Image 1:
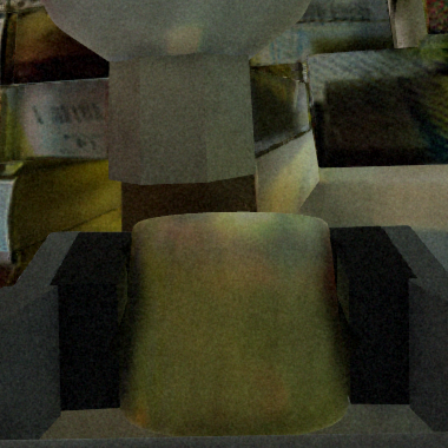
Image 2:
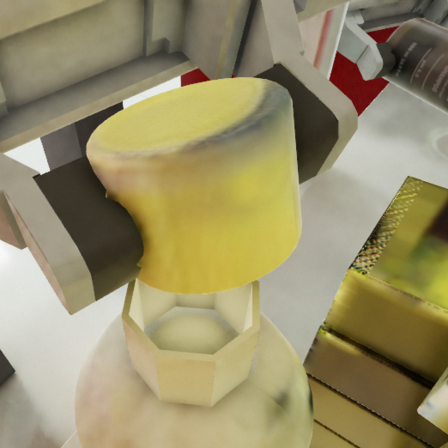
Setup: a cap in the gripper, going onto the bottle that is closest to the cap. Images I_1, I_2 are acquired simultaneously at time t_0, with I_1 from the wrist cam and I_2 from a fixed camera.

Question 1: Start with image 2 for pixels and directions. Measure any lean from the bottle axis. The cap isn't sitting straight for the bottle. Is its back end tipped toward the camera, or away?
Away

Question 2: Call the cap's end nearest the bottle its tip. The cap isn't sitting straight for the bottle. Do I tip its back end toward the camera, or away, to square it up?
Toward

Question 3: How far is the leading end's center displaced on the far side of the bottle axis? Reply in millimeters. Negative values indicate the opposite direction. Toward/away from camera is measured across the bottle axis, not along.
8.5

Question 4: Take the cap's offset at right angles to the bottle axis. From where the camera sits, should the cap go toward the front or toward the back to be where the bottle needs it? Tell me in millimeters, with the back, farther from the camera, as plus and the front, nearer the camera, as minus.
-8.5 mm

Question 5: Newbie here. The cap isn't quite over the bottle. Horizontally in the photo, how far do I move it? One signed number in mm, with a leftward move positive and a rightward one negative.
+3.2 mm

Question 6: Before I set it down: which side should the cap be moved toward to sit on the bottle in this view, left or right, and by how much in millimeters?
Left, 3.2 millimeters

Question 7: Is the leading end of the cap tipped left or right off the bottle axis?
right

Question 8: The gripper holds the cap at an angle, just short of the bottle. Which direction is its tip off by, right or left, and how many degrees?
Right, 12 degrees
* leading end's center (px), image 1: (229, 222)
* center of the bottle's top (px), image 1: (185, 172)
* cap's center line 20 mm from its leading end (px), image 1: (233, 367)
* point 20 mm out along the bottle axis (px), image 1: (189, 291)
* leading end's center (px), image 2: (209, 239)
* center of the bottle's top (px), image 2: (191, 298)
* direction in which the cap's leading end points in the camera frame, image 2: [0.26, 0.77, 0.58]
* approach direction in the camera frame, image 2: [0.08, 0.62, 0.78]
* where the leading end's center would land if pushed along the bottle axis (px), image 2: (208, 265)
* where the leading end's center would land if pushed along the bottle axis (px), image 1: (227, 173)

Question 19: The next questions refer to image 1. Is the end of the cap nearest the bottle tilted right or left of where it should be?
right
